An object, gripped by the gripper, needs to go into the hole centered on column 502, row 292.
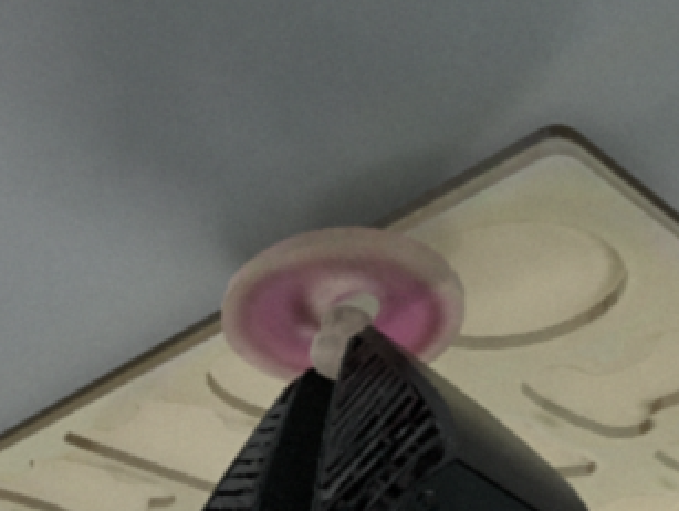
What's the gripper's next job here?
Swing the object's back end 7 degrees away from the camera, pivoting on its leading end. Shift the object 29 mm right and 6 mm away from the camera. Then guide it straight in.
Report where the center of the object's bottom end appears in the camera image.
(339,307)
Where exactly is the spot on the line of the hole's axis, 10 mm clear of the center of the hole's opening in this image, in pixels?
(503,339)
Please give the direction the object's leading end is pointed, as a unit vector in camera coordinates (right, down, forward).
[0.06, -0.80, 0.60]
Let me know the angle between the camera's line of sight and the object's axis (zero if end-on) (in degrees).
52 degrees
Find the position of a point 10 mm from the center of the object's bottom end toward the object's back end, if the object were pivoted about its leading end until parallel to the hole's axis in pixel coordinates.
(336,357)
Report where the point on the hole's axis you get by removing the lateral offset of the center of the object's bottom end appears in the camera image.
(503,329)
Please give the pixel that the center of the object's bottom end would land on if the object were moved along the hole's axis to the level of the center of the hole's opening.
(341,270)
